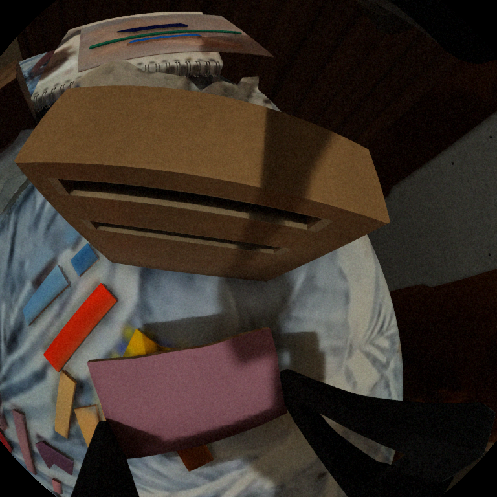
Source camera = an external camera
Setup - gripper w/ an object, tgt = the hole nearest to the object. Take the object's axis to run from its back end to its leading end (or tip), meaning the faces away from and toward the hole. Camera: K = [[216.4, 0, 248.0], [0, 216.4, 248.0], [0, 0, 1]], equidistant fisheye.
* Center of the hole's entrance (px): [184, 237]
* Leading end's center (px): [181, 347]
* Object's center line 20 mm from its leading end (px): [195, 397]
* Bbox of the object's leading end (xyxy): [86, 325, 269, 362]
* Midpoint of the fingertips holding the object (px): [199, 409]
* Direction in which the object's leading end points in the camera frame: [-0.18, -0.97, 0.14]

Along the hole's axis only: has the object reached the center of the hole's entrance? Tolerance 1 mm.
No
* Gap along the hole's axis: 39.5 mm
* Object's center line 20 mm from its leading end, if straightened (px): [180, 400]
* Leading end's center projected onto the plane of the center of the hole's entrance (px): [191, 239]

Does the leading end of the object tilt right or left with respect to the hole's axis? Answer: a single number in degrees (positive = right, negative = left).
-15.2

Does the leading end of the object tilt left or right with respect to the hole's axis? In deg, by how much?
15.2° left

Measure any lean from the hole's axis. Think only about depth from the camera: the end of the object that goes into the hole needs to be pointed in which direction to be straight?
Away from the camera

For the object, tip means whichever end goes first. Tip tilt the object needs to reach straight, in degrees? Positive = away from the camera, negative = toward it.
+6.2°

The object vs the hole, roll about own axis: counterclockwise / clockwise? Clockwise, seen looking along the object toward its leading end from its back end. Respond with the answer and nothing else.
Clockwise

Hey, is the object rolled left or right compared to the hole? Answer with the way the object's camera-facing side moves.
Right

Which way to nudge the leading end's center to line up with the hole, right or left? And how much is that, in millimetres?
2.8 mm left
